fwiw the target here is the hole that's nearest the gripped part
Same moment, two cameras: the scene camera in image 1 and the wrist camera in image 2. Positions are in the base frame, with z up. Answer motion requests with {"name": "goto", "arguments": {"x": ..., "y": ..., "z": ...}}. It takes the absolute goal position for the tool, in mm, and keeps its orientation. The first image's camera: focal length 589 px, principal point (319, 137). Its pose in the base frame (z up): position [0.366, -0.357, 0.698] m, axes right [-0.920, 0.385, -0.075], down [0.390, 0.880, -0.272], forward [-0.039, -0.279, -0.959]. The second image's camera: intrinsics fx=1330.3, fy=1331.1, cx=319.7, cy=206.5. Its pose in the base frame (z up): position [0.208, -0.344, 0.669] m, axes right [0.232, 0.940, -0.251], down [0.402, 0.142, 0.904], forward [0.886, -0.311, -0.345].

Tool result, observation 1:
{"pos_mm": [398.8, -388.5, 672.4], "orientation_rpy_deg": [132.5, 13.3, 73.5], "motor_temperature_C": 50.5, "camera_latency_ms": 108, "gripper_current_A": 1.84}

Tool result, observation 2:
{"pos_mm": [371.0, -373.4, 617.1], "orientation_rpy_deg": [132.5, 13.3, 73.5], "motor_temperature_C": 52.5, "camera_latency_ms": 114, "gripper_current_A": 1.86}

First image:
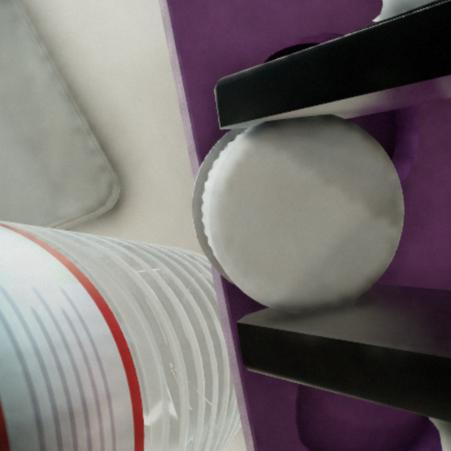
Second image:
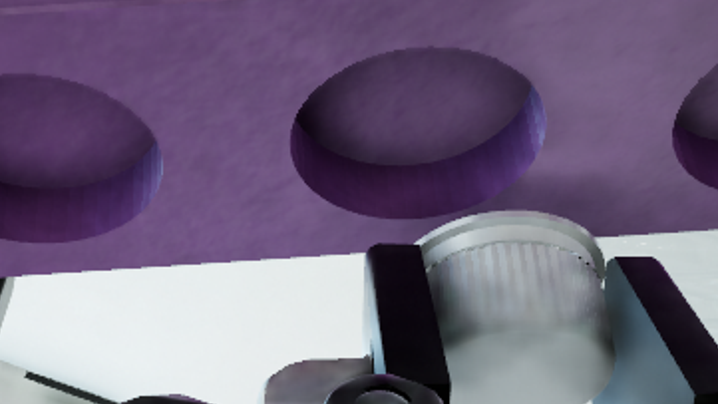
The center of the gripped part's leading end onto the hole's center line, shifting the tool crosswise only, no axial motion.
{"name": "goto", "arguments": {"x": 355.9, "y": -380.8, "z": 616.1}}
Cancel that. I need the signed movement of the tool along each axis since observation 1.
[-27.8, 15.1, -55.3]
